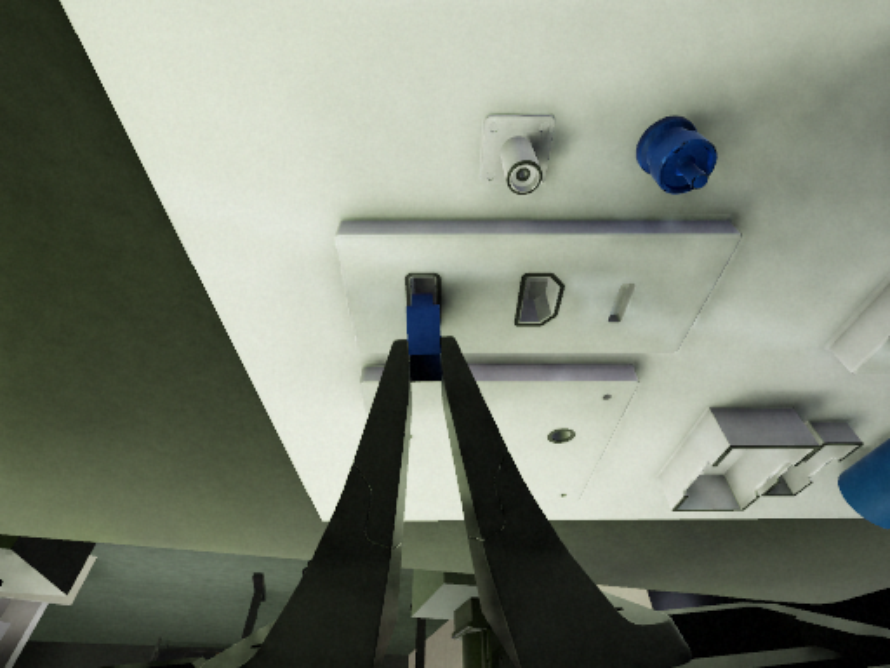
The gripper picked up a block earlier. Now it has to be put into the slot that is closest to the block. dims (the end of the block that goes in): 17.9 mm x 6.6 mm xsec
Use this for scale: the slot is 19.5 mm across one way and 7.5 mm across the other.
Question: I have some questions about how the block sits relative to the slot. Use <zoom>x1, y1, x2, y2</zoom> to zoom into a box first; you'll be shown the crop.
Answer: <zoom>320, 270, 500, 450</zoom>
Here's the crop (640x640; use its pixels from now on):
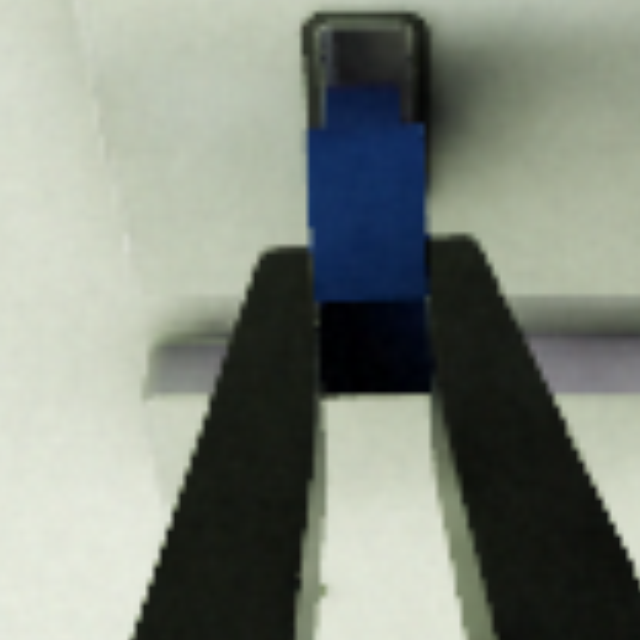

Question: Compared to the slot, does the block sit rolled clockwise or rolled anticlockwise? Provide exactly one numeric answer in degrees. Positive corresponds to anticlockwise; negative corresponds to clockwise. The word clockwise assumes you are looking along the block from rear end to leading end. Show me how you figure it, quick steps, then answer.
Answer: Across its leading end, its midline runs from [327, 171] to [399, 169]
Matched to the slot, that would run from [327, 171] to [399, 168]
So it's rolled about 0°
Answer: 0

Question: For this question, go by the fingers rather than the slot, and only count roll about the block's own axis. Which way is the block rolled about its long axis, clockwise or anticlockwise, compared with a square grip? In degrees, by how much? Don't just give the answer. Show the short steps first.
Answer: Across its leading end, its midline runs from [327, 171] to [399, 169]
Square in the fingers, that would run from [327, 172] to [399, 168]
So it's rolled about 1° clockwise
Answer: 1 deg clockwise

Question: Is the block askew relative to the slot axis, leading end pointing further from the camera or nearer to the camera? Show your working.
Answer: Leading end at [363, 170]
20 mm back along its center line: [371, 303]
If it were straight, that would be at [355, 336]
The difference has a component of 30.0 px nearer to the camera
At about 8.27 px/mm, that's 30.0 / 8.27 = 3.6 mm
Its rear end leans asin(3.6 / 20) = 10° that way, so its leading end points further from the camera
Answer: Further

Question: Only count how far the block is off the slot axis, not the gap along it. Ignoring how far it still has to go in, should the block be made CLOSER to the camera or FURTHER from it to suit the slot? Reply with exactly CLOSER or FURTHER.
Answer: CLOSER

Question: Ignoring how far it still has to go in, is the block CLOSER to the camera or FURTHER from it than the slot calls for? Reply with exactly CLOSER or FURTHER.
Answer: FURTHER

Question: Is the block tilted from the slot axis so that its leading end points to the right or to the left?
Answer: Left

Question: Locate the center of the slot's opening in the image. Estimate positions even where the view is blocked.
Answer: [368, 114]

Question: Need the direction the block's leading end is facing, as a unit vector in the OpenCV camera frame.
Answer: [-0.07, -0.56, 0.82]

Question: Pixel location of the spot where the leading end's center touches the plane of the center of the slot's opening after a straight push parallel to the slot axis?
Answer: [364, 143]

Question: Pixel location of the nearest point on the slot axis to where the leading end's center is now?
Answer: [367, 141]
